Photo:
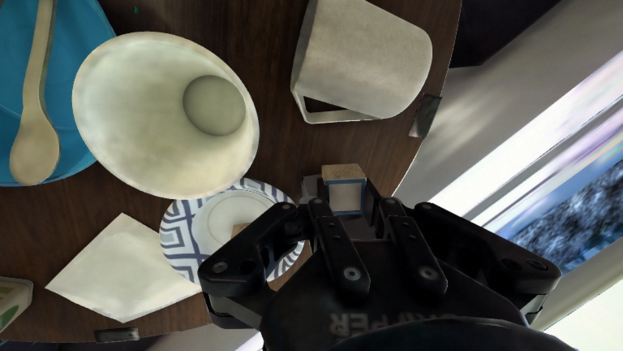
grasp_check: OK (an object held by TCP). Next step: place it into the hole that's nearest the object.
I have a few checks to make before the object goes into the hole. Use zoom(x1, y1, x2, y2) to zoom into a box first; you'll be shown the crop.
zoom(280, 130, 430, 280)
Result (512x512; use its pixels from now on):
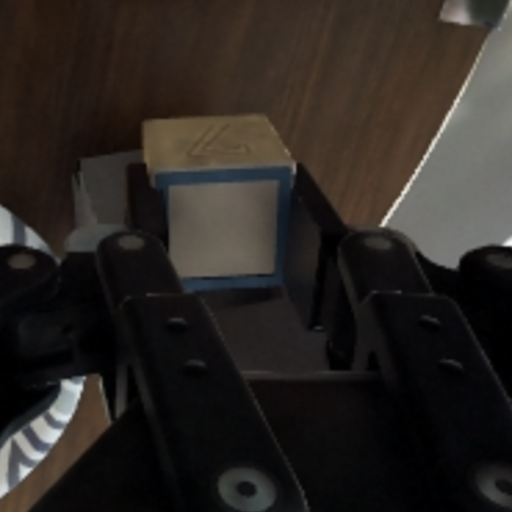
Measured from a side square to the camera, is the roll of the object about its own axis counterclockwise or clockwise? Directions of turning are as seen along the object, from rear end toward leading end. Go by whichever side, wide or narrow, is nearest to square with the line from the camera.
Counterclockwise
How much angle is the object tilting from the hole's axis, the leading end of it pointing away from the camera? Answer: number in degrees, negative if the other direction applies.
-16
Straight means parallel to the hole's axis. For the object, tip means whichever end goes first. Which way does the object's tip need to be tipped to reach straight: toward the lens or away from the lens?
Away from the lens, by 16°.
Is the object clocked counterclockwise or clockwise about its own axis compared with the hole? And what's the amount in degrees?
Clockwise, 9°
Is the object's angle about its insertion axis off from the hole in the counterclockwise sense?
No.
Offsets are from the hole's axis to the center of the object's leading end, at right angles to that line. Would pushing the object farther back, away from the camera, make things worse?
No
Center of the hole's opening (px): [210, 263]
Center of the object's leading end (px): [212, 256]
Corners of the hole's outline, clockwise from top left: [138, 233], [246, 213], [288, 296], [168, 320]
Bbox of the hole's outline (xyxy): [138, 213, 288, 320]
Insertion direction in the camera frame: [0.05, 0.78, 0.63]
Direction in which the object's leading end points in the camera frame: [0.04, 0.92, 0.40]
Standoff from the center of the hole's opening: 22.9 mm
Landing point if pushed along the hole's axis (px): [208, 317]
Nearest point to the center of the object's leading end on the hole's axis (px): [213, 202]
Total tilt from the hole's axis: 16°
